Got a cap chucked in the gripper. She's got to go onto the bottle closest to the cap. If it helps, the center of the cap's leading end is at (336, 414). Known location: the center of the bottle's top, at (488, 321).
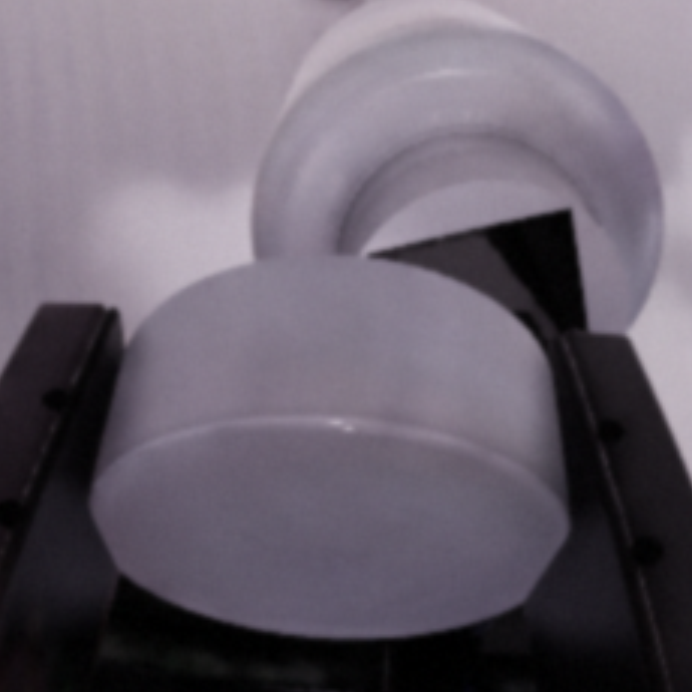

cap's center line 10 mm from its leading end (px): (329, 513)
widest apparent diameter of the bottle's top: 288 px
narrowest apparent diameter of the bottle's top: 256 px
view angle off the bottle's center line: 29°
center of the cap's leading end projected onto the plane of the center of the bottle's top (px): (340, 337)
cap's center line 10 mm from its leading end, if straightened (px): (332, 486)

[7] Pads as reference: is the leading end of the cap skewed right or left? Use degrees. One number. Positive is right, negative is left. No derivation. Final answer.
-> +1

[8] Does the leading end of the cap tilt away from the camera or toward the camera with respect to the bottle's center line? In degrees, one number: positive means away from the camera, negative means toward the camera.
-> -20
